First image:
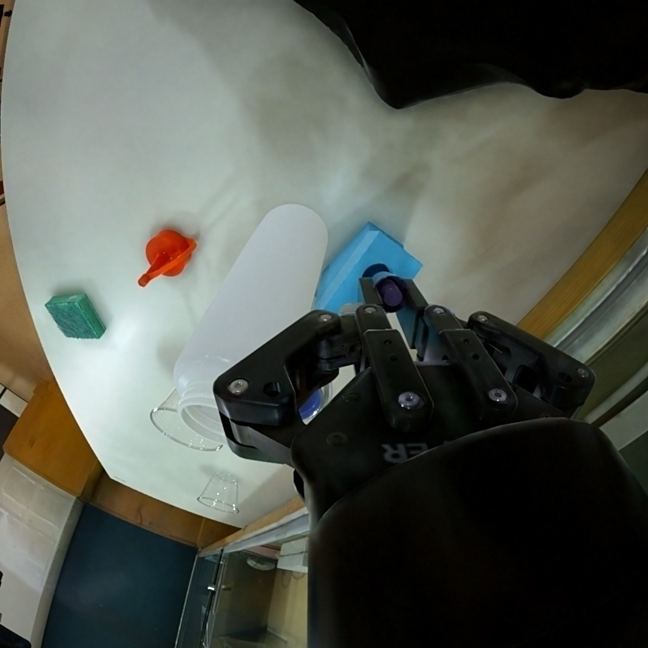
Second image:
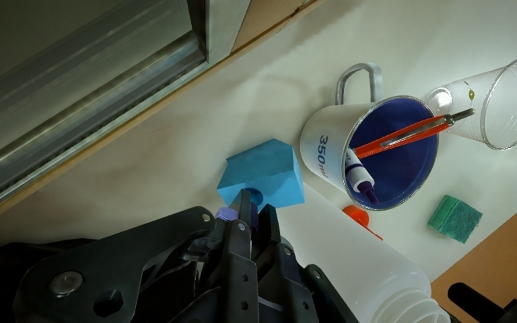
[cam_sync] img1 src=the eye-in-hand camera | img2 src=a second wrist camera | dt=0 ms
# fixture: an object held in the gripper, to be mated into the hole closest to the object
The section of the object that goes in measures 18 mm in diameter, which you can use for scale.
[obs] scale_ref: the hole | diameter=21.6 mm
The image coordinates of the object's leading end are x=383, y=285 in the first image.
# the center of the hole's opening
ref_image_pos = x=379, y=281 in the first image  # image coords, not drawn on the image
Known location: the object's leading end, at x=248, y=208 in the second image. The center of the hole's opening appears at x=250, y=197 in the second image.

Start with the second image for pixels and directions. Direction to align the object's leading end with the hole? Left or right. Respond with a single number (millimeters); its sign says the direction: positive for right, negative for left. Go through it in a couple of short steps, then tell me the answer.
Leading end at x=248, y=208, hole at x=250, y=197
Gap along the axis ≈ 12.0 mm
Pushed straight in, it lands at x=250, y=197
Its miss has a component of 0.2 px right
Scale that way ≈ 1.21 px/mm
Offset = 0.2 / 1.21 = 0.2 mm
Answer: -0.2

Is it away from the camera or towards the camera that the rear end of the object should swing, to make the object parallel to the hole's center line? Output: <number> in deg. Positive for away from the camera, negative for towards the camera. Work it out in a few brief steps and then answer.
If it were straight, the object would be seen about 46° from end-on
It's seen about 45° from end-on
Its rear end leans 46 - 45 = 1° towards the camera, so its leading end points away from the camera
Answer: 1

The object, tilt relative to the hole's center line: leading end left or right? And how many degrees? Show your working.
Leading end at x=248, y=208
10 mm back along its center line: x=246, y=218
If it were straight, that would be at x=246, y=218
The difference has a component of 0.7 px right
At about 1.36 px/mm, that's 0.7 / 1.36 = 0.5 mm
Its rear end leans asin(0.5 / 10) = 3° that way, so its leading end points left
Answer: 3° left
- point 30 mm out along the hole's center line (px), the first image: x=390, y=290
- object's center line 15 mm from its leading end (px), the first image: x=388, y=291
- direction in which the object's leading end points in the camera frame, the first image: [0.01, -0.32, 0.95]
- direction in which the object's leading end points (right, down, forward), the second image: [0.07, -0.51, 0.86]
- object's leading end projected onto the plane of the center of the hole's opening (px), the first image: x=378, y=281

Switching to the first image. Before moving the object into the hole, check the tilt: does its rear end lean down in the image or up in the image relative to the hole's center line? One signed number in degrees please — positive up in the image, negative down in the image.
-2

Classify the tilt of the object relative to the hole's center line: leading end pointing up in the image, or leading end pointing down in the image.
up

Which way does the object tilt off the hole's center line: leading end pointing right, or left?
right

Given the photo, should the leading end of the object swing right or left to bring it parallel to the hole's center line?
left
